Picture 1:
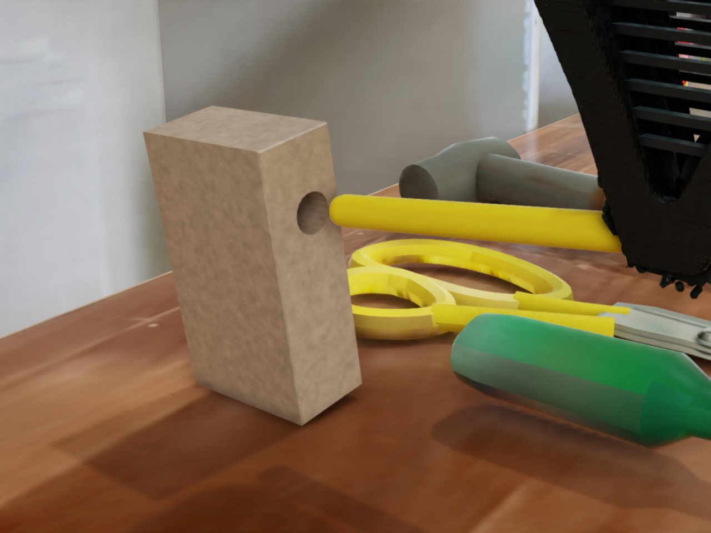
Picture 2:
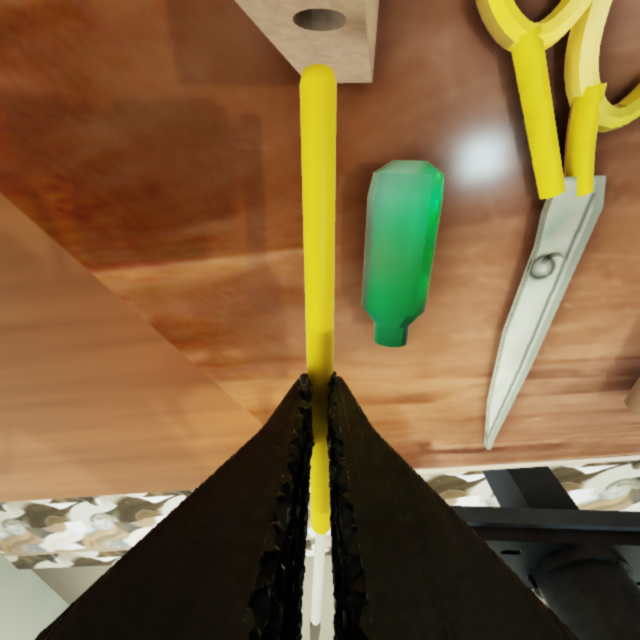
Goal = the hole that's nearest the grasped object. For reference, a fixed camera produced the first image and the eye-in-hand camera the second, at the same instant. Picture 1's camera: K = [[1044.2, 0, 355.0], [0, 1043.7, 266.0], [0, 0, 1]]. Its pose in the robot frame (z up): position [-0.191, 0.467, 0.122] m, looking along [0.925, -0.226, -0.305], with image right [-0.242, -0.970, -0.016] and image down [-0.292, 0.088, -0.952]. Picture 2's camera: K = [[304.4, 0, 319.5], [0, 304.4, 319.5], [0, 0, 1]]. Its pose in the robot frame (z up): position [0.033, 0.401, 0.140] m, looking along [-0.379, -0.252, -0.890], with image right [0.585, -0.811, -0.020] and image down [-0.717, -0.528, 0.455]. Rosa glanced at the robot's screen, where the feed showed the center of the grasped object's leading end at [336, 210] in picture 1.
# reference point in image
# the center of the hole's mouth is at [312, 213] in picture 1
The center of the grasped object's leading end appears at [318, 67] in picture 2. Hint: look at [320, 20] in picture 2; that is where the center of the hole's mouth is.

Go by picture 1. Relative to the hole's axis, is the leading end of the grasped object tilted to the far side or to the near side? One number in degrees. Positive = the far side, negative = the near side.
+1
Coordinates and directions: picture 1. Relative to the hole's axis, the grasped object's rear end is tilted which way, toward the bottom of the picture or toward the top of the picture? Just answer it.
up
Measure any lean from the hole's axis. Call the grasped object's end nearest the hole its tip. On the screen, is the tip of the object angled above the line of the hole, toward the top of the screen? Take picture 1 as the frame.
No
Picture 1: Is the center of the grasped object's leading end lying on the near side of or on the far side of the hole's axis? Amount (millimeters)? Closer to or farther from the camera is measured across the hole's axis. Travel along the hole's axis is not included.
near side, 1 mm
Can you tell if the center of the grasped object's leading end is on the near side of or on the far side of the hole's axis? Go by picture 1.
near side
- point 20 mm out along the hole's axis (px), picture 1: [374, 226]
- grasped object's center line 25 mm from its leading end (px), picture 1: [418, 217]
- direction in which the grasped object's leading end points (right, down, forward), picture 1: [-0.76, -0.10, 0.65]
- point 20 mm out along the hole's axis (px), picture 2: [318, 134]
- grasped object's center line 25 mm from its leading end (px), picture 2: [317, 194]
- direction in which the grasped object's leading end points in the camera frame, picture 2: [0.01, -0.93, -0.37]
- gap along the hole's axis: 8 mm
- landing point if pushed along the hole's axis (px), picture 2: [318, 16]
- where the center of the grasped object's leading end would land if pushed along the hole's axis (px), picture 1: [311, 205]
